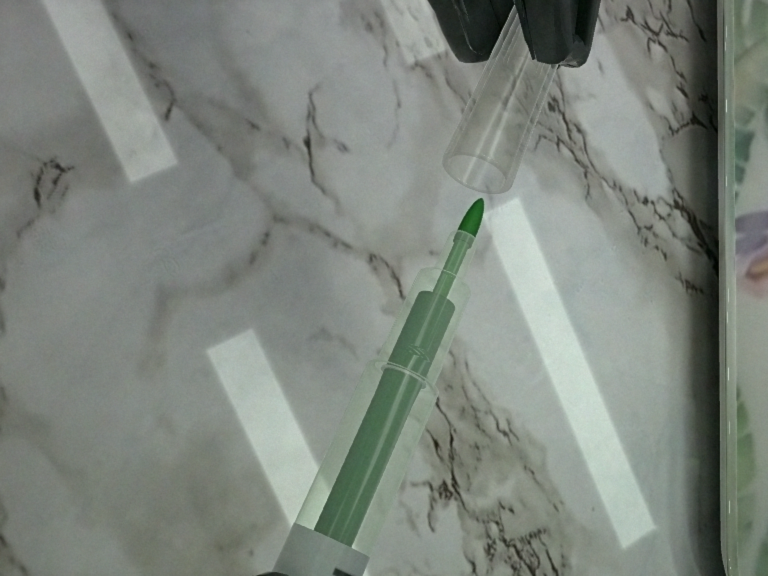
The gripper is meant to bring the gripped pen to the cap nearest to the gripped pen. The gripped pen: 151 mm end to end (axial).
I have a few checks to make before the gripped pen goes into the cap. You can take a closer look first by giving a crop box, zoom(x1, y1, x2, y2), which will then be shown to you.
zoom(330, 60, 640, 370)
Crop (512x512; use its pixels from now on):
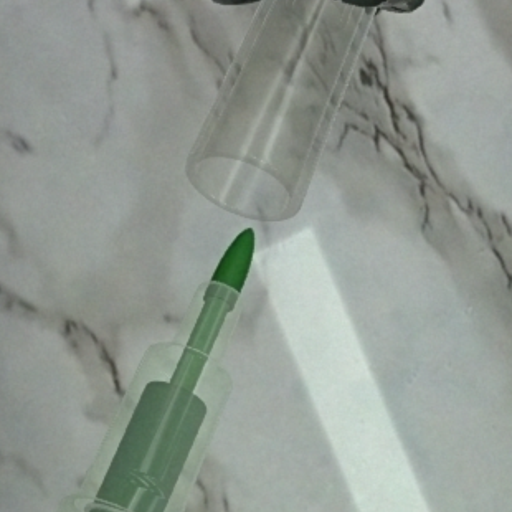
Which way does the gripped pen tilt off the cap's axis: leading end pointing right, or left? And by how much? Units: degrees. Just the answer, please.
Right, 1 degree
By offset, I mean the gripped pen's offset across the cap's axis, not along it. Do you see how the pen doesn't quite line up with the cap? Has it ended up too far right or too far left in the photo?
It's ended up too far right.
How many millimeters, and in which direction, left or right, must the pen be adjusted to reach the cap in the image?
2.0 mm, left
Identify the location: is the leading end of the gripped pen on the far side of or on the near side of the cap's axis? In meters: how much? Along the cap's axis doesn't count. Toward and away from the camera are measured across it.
Near side, 0.0024 m
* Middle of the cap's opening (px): x=241, y=187
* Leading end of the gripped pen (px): x=251, y=228
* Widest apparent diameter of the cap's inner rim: 100 px
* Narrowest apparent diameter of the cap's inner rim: 46 px
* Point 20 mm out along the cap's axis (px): x=153, y=394
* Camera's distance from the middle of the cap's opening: 11.8 cm
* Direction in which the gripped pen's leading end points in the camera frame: [0.40, -0.86, 0.32]
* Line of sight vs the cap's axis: 63 degrees
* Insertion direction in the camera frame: [0.39, -0.87, 0.30]
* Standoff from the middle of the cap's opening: 0.0044 m
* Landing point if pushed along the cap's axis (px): x=269, y=184
